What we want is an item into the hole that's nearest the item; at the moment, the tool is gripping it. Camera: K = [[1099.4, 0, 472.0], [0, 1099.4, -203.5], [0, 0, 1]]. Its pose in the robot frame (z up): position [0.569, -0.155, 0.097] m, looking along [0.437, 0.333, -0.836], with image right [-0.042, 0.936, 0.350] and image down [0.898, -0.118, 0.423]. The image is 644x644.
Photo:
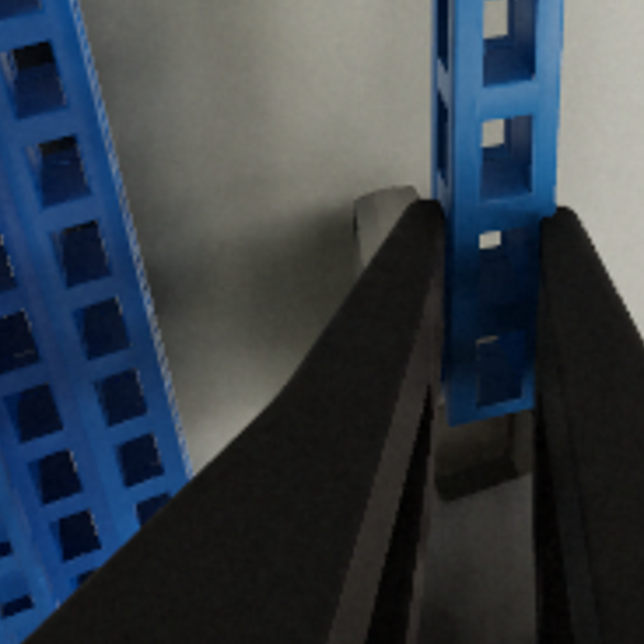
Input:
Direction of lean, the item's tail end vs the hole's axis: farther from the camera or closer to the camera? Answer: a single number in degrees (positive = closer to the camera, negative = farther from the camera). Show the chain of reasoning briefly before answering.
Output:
If it were straight, the item would be seen about 36° from end-on
It's seen about 43° from end-on
Its tail end leans 43 - 36 = 7° farther from the camera, so its leading end points closer to the camera
Answer: -7

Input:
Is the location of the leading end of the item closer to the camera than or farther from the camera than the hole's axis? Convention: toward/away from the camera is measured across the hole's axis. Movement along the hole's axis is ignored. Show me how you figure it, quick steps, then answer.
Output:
Leading end at (487, 385), hole at (481, 439)
Gap along the axis ≈ 4.2 mm
Pushed straight in, it lands at (485, 413)
Its miss has a component of 26.1 px farther from the camera
Scale that way ≈ 9.63 px/mm
Offset = 26.1 / 9.63 = 2.7 mm
Answer: farther

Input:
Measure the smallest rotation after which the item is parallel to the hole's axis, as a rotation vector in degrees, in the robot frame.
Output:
[0, 8, 1]

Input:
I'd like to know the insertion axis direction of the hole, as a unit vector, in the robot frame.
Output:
[1.00, 0.00, 0.00]

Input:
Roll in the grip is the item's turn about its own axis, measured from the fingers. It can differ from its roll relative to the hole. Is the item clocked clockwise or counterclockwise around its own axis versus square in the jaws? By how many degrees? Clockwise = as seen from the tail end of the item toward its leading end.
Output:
19° counterclockwise

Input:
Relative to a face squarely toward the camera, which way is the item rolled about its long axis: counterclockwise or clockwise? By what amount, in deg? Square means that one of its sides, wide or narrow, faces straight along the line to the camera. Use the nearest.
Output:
18° counterclockwise

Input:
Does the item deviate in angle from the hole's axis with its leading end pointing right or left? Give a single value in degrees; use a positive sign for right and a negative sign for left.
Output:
2

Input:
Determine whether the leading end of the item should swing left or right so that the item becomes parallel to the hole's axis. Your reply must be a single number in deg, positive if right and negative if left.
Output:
-2

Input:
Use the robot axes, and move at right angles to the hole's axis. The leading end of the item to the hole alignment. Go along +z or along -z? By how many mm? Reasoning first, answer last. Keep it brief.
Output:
Move right ≈ -0.2 mm, along [0.00, 0.91, 0.42]
Move farther from the camera ≈ -2.7 mm, along [0.00, 0.42, -0.91]
z: -0.2 × 0.42 + -2.7 × -0.91 = 2.4 mm
Answer: 2.4 mm +z

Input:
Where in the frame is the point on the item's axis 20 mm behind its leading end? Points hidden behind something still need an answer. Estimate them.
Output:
(491, 216)

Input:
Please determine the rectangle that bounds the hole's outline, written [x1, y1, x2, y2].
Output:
[411, 380, 553, 504]

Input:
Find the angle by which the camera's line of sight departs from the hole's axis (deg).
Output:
34

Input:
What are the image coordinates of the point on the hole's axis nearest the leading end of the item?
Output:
(483, 411)

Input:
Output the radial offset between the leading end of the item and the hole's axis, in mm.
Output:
2.7
